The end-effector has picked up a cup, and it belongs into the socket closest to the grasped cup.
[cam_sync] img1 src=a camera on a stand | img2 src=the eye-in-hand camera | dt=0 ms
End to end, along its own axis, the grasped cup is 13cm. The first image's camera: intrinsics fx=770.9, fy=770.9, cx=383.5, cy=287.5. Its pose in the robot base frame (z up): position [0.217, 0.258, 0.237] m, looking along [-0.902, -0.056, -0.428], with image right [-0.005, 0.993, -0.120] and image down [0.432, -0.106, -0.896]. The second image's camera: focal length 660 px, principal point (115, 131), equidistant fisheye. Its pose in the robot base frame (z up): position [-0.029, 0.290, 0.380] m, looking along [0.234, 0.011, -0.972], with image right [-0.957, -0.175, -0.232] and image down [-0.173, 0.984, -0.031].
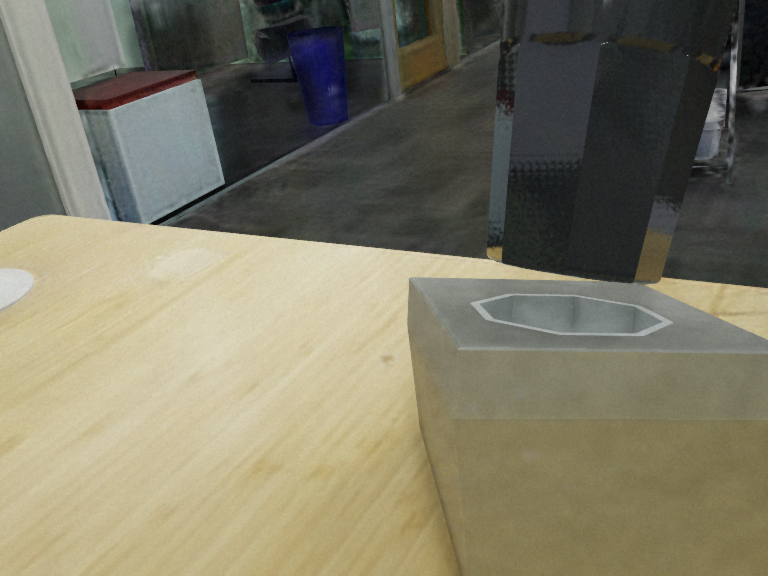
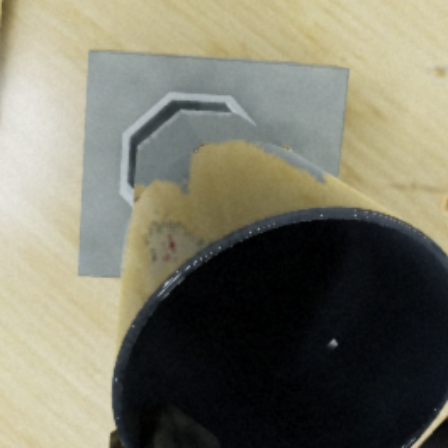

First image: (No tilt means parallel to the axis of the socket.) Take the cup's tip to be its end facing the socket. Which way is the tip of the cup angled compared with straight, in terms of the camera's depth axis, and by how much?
Toward the camera, 5°
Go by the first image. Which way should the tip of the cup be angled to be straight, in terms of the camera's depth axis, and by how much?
Away from the camera, 5°
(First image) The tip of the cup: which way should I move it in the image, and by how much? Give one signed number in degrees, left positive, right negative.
-5°
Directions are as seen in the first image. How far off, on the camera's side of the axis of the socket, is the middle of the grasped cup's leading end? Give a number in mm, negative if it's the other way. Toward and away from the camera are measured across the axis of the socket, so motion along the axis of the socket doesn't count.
0
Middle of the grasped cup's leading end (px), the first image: (570, 271)
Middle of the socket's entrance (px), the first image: (568, 312)
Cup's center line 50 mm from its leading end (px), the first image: (596, 111)
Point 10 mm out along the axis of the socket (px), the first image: (570, 281)
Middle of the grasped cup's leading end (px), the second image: (200, 174)
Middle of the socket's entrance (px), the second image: (195, 167)
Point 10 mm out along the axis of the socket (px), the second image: (198, 173)
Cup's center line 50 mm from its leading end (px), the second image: (228, 228)
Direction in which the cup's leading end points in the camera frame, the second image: [-0.05, -0.27, 0.96]
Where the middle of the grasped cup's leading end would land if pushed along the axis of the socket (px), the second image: (196, 167)
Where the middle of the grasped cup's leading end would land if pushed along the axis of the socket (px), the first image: (566, 312)
